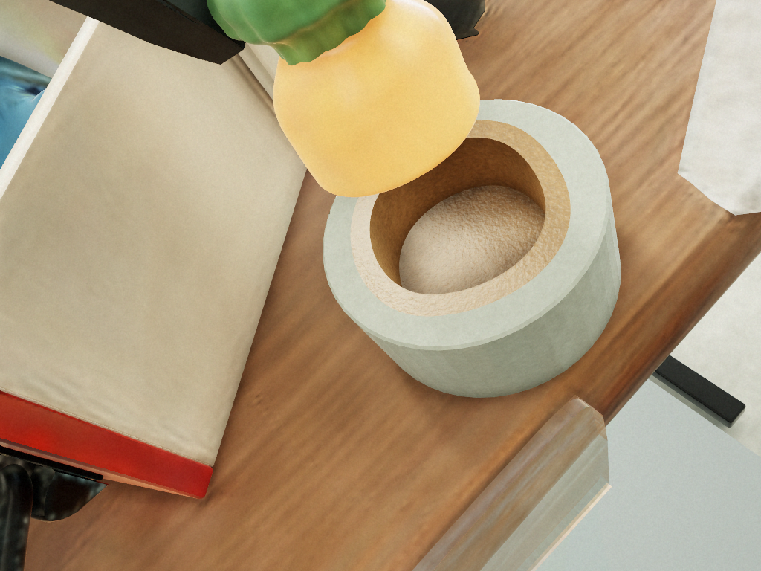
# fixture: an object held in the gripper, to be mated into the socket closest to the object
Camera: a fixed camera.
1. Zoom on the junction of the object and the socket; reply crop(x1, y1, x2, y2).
crop(250, 20, 680, 450)
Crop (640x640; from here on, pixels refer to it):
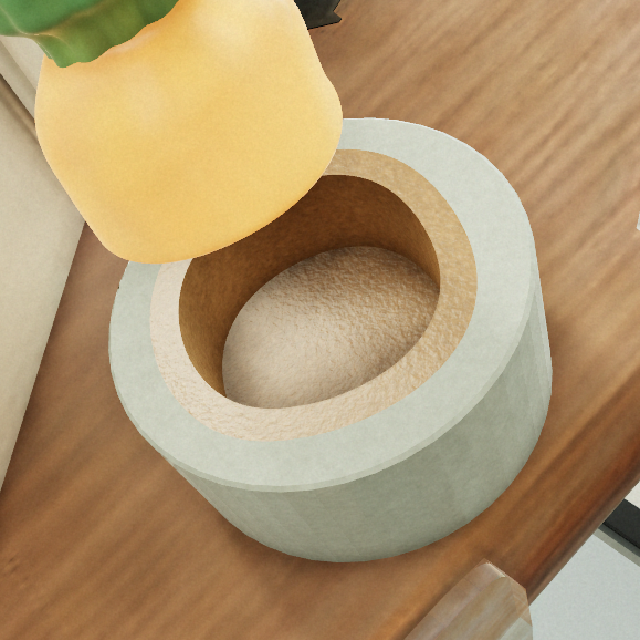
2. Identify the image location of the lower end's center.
(215, 159)
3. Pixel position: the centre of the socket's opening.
(302, 285)
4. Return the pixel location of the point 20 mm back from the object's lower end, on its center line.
(143, 38)
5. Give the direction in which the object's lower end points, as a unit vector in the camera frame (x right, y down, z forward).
[0.45, 0.56, 0.69]
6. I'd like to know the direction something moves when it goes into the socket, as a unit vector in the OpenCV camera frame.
[0.38, 0.46, 0.80]
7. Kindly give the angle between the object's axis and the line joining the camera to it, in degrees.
57°
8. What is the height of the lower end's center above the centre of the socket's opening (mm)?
24 mm
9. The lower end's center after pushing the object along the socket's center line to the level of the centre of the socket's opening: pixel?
(270, 260)
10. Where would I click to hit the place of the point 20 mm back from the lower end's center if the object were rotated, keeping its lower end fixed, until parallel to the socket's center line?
(154, 48)
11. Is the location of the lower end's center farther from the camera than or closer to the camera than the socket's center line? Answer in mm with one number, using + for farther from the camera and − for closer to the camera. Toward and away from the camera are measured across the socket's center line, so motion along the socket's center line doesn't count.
8
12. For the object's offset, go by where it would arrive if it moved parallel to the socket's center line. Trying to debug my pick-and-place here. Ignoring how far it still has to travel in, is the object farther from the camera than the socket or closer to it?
Farther
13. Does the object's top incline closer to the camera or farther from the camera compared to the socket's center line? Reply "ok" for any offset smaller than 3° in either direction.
farther
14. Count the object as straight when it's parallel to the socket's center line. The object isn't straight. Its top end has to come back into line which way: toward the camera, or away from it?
toward
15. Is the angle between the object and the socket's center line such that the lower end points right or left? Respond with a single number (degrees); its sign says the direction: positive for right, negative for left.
2
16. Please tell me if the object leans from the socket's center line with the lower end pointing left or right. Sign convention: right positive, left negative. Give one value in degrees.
2
